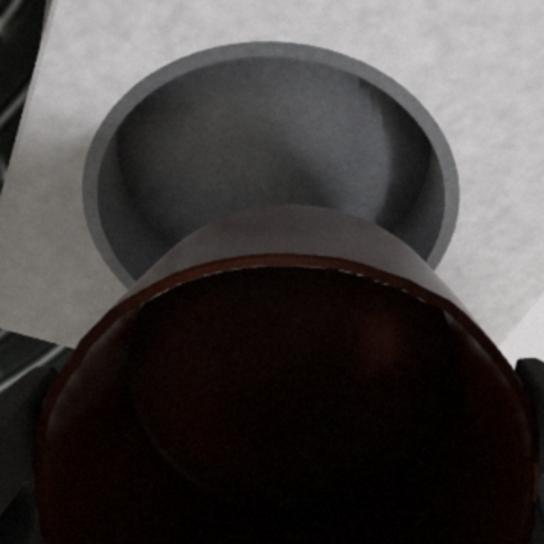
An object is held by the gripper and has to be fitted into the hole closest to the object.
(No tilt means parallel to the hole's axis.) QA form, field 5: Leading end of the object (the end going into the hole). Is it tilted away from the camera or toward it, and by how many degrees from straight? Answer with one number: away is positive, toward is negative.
19°
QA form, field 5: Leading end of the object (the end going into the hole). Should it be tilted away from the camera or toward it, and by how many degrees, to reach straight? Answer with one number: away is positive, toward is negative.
-19°
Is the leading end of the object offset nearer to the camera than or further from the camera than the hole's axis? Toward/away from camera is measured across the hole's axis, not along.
Further
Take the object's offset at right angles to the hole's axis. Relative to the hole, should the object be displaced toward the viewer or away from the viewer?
Toward the viewer
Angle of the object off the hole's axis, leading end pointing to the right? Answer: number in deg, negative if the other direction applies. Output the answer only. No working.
1
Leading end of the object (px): (292, 363)
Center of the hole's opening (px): (271, 213)
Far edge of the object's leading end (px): (286, 507)
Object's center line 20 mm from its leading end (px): (289, 436)
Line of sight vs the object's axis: 29°
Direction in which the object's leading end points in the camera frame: [0.00, -0.27, 0.96]
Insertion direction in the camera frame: [-0.01, -0.57, 0.82]
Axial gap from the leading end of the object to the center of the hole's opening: 22.8 mm
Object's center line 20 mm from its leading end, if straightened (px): (291, 471)
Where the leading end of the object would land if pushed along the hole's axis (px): (293, 270)
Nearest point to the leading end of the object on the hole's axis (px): (267, 303)
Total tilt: 19°
